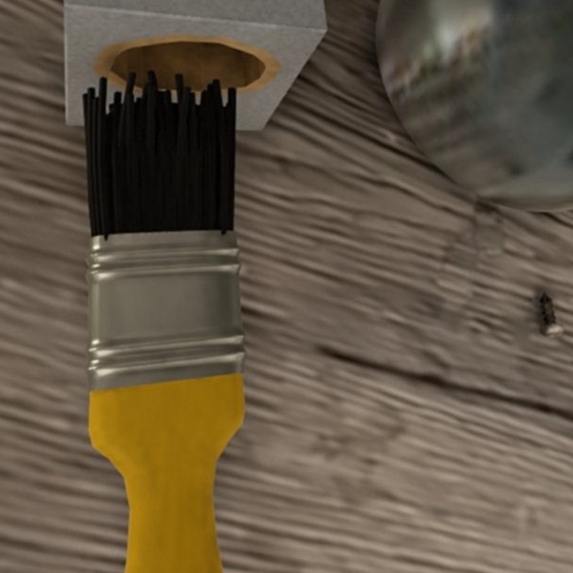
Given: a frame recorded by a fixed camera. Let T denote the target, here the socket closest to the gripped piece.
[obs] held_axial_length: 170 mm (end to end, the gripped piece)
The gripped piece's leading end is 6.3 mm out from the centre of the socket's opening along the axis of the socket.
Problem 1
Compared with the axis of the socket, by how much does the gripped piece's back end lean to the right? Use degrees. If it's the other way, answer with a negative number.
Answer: -1
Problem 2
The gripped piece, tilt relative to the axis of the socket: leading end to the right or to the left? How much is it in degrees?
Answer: 1° right
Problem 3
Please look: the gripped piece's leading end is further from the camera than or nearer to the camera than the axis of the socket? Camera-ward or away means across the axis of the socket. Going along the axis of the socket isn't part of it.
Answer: nearer
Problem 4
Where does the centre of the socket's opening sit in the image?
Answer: (190, 67)
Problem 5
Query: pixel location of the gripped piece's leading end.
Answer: (161, 87)
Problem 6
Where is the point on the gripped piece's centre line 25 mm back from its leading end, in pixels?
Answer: (164, 206)
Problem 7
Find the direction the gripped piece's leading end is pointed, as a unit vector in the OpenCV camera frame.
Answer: [-0.13, -0.94, 0.30]
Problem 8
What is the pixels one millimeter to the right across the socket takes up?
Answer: 4.9
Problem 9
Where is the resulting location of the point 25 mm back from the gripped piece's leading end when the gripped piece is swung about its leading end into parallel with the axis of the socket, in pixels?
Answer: (166, 206)
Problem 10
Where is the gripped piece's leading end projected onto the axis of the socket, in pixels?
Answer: (192, 94)
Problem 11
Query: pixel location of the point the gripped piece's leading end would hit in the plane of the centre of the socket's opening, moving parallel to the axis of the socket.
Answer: (160, 59)
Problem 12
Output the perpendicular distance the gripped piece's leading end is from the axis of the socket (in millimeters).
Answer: 7.0
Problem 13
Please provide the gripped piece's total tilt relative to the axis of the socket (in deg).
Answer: 1
